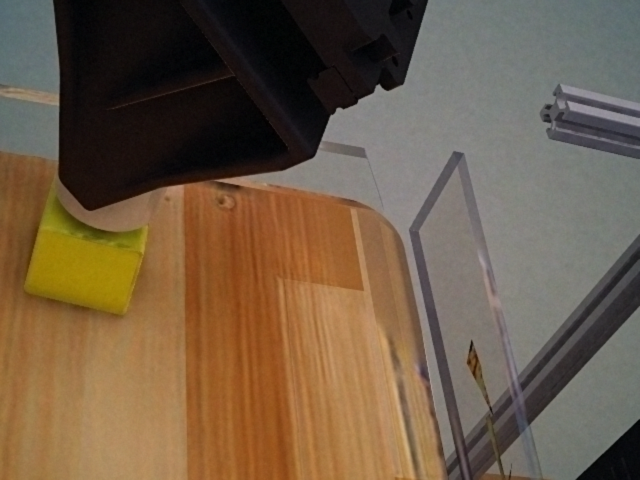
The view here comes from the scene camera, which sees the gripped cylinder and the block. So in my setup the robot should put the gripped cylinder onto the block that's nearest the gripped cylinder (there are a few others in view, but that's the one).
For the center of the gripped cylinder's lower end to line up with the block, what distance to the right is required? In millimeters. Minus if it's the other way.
-0.9
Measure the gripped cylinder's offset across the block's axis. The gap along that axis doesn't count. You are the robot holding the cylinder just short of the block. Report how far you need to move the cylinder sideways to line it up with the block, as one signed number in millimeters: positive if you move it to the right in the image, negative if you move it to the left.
-0.9 mm
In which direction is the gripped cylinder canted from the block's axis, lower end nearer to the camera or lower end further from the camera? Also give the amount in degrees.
0 degrees
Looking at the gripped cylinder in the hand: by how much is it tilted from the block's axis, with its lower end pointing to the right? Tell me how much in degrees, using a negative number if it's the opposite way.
-1
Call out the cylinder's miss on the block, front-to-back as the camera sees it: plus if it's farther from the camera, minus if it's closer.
-2.2 mm
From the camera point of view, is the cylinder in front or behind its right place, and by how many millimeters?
In front, 2.2 mm
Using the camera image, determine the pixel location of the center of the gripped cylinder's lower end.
[107, 193]
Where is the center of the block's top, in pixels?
[101, 201]
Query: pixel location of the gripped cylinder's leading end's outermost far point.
[117, 159]
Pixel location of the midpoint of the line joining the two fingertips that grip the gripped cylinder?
[94, 160]
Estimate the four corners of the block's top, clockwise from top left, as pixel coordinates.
[60, 154], [156, 178], [145, 251], [41, 227]
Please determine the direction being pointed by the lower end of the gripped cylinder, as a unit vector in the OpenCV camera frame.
[-0.37, 0.65, 0.66]
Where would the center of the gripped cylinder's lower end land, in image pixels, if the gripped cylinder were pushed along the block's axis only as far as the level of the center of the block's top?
[103, 208]
